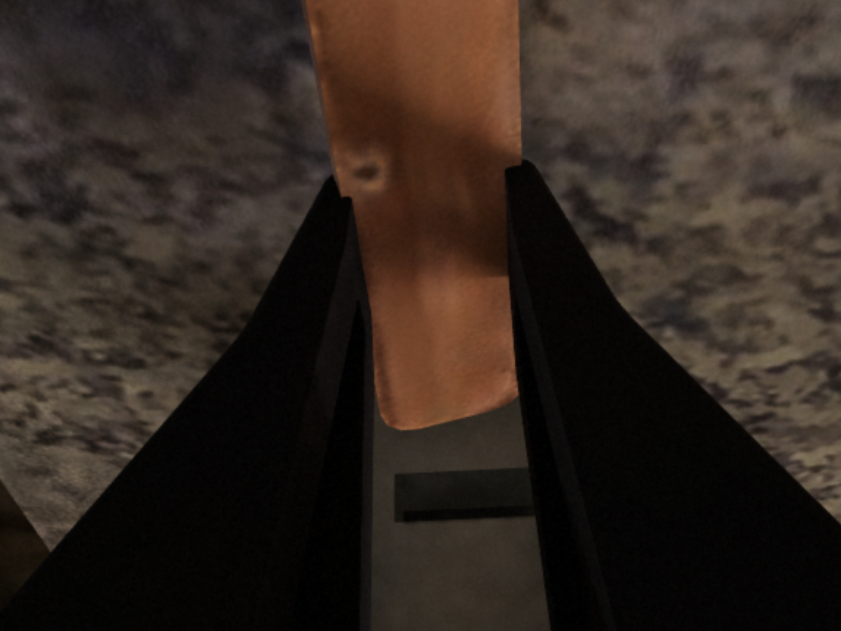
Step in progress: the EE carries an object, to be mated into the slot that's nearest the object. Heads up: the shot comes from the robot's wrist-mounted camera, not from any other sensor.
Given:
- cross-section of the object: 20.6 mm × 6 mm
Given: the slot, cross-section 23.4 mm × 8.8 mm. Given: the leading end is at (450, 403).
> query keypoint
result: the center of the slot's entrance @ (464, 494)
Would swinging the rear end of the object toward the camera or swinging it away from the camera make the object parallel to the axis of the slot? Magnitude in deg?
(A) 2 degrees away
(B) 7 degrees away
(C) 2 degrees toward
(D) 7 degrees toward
D
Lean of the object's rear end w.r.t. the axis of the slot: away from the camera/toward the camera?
Away
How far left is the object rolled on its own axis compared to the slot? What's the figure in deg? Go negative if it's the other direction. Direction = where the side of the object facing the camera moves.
-14
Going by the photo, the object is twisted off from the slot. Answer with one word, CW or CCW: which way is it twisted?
CCW
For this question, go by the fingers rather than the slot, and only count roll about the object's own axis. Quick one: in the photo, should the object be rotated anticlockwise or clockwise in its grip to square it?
It should be rotated clockwise in its grip.
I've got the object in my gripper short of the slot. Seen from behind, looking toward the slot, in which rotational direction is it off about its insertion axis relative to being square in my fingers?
Counter-clockwise
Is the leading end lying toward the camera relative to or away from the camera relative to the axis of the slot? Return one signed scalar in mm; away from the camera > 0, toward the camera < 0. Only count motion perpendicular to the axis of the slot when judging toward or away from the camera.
-0.4
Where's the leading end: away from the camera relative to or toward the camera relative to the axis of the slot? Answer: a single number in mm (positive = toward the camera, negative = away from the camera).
0.4
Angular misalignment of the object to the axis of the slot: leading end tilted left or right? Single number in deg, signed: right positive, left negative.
-1
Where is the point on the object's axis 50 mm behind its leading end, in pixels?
(421, 122)
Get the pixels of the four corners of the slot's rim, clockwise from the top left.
(394, 473), (534, 467), (538, 516), (394, 522)
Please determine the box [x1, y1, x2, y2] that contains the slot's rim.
[394, 467, 538, 522]
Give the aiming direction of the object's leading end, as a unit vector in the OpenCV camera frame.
[0.10, 0.67, 0.73]
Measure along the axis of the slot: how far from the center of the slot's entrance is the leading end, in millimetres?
30.7 mm
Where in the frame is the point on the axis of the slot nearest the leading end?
(452, 400)
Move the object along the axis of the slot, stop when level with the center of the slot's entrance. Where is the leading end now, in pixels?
(463, 497)
